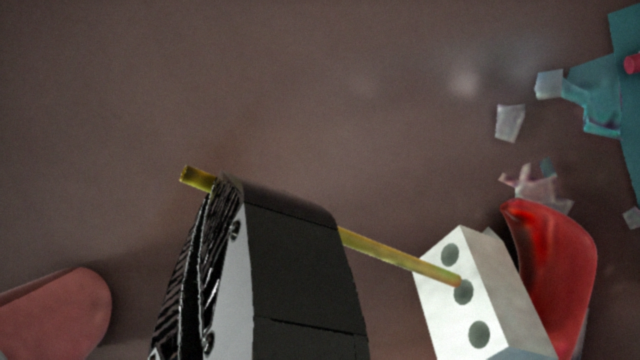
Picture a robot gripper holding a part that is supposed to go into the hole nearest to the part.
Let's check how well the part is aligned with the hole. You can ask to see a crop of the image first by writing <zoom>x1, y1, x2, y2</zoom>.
<zoom>400, 200, 530, 330</zoom>
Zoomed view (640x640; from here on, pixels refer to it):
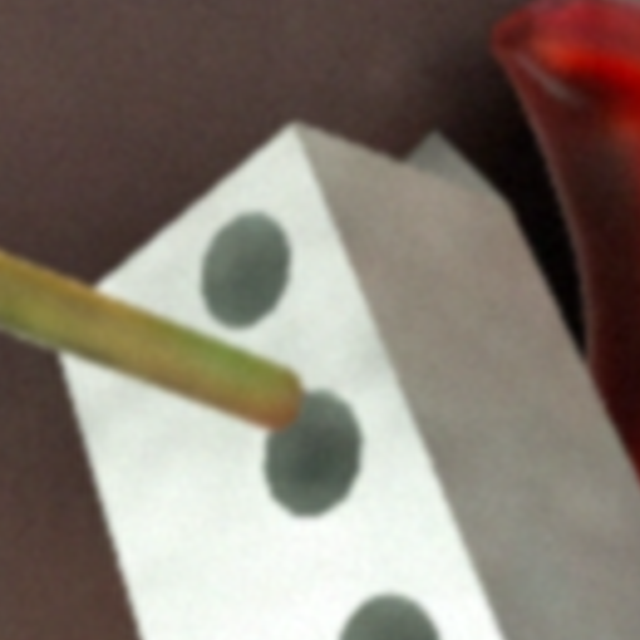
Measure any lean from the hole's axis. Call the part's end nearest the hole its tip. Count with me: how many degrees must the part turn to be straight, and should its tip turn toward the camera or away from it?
2 degrees, away from the camera.
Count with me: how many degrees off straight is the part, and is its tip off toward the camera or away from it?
2 degrees, toward the camera.
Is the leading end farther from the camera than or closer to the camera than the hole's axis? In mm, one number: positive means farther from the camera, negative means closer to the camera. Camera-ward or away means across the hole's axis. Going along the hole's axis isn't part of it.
-2.8
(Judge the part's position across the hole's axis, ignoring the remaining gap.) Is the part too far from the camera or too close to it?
Too close to the camera, by 2.8 mm.
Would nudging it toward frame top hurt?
Yes
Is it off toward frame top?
Yes
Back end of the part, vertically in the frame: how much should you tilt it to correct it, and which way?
3°, down
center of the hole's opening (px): (311, 453)
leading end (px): (278, 399)
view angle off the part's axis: 47 deg
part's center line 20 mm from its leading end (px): (109, 332)
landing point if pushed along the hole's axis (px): (345, 420)
